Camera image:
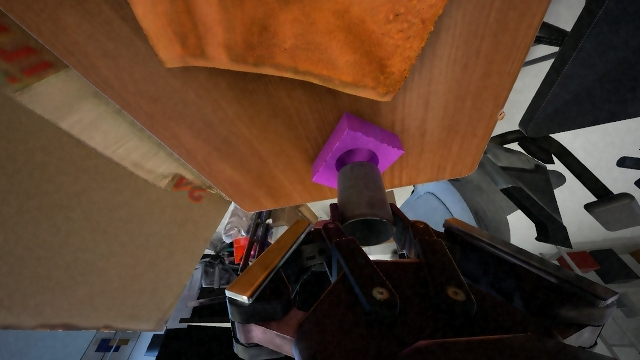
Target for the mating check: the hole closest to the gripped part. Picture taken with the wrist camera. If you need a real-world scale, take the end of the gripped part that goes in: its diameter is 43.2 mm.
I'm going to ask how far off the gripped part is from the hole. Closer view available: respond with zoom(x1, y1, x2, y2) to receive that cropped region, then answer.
zoom(320, 100, 460, 240)
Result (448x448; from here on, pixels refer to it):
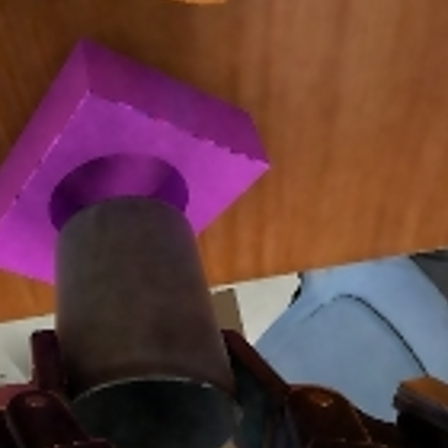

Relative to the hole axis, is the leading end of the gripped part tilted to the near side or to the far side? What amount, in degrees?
Far side, 5 degrees

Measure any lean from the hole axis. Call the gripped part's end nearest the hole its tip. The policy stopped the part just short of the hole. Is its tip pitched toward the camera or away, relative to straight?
Its tip is pitched away from the camera.

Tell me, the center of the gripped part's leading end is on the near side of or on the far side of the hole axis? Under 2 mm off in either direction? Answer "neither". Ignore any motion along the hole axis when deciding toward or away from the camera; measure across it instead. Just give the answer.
Far side

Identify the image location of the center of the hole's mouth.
[117, 206]

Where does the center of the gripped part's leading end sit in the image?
[123, 248]

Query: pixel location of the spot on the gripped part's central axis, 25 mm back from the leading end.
[132, 310]

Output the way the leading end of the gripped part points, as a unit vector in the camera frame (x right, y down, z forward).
[0.05, -0.71, 0.70]

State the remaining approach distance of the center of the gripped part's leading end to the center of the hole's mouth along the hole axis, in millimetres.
14.3 mm

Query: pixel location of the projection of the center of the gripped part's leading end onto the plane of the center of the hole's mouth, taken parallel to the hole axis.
[118, 214]
